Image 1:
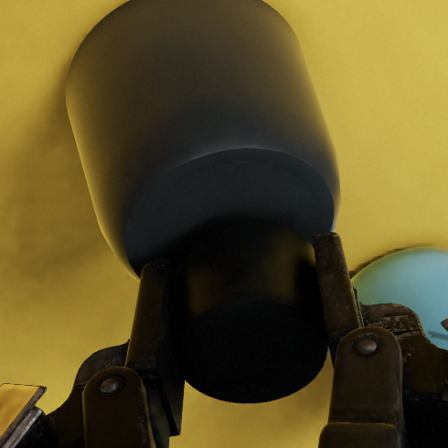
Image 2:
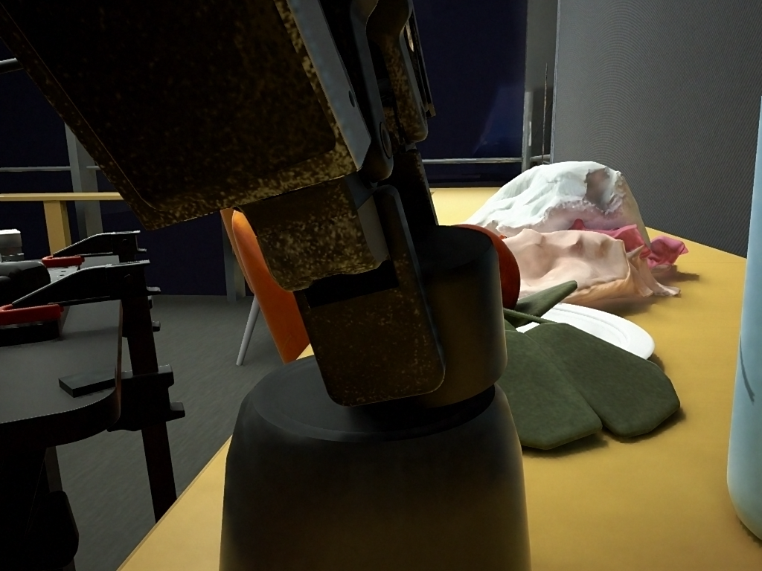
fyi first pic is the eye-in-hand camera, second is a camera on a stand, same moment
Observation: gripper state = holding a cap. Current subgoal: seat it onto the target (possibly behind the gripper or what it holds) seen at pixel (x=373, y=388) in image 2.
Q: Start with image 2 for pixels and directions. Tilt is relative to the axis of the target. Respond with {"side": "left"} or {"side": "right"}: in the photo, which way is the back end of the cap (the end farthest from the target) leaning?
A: {"side": "left"}
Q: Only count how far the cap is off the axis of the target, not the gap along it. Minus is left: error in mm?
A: 11.2 mm
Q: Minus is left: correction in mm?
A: -11.2 mm
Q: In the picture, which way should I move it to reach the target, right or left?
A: left
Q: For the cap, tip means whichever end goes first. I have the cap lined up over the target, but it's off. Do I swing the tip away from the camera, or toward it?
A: Toward the camera.
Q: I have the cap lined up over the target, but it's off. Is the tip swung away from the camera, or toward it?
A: Away from the camera.
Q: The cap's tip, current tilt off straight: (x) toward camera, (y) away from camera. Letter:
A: y
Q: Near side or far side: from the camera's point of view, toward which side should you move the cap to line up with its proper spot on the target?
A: Far side
